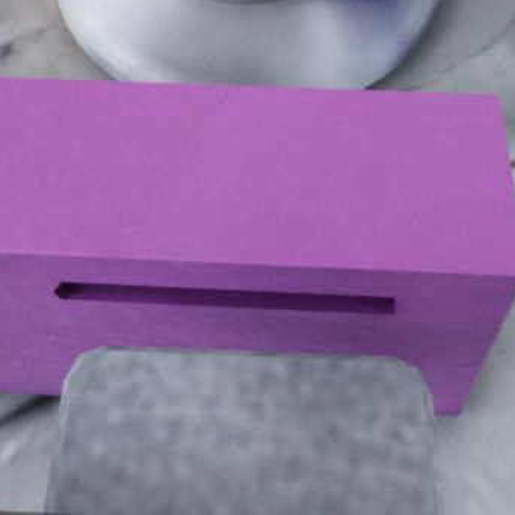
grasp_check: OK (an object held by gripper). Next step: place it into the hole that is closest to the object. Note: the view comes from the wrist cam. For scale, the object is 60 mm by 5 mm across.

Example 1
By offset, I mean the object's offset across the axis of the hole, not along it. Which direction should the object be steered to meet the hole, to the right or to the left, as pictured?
It should be steered to the left.
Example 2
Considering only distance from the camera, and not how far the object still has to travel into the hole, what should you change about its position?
Move it farther from the camera
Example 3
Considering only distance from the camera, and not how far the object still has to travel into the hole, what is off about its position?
It is too close to the camera
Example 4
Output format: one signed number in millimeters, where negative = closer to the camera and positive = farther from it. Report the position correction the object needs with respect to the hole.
3.7
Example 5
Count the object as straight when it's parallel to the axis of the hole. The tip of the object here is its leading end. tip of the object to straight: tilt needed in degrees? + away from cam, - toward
-2°
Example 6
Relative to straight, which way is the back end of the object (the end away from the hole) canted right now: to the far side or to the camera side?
Camera side
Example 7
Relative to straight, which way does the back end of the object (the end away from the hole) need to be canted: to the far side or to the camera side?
Far side
